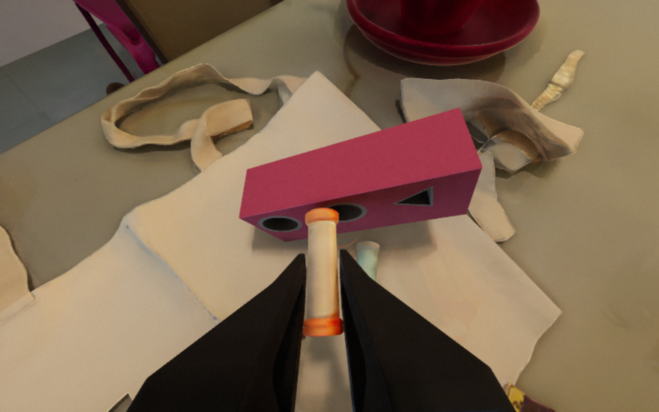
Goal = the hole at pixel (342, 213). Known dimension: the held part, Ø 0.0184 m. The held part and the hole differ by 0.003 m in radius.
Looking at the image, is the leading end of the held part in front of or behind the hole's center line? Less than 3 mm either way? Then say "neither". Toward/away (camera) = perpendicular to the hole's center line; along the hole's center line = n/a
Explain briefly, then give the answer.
Leading end at (321, 213), hole at (342, 213)
Gap along the axis ≈ 7.4 mm
Pushed straight in, it lands at (321, 201)
Its miss has a component of 12.1 px toward the viewer
Scale that way ≈ 0.73 px/mm
Offset = 12.1 / 0.73 = 16.6 mm
Answer: in front
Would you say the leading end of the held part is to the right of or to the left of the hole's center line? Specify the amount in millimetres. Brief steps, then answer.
Leading end at (321, 213), hole at (342, 213)
Gap along the axis ≈ 7.4 mm
Pushed straight in, it lands at (321, 201)
Its miss has a component of 20.4 px to the left
Scale that way ≈ 1.68 px/mm
Offset = 20.4 / 1.68 = 12.1 mm
Answer: 12.1 mm left
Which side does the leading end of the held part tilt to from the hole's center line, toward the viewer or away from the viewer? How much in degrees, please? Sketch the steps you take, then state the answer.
If it were straight, the held part would be seen about 66° from end-on
It's seen about 67° from end-on
Its tail end leans 67 - 66 = 1° away from the viewer, so its leading end points toward the viewer
Answer: 1° toward
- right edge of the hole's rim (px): (362, 212)
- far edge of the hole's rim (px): (342, 220)
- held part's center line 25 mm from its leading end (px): (322, 259)
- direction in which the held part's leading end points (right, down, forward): [-0.03, -0.91, 0.42]
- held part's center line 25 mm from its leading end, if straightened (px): (322, 259)
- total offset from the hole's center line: 20.6 mm
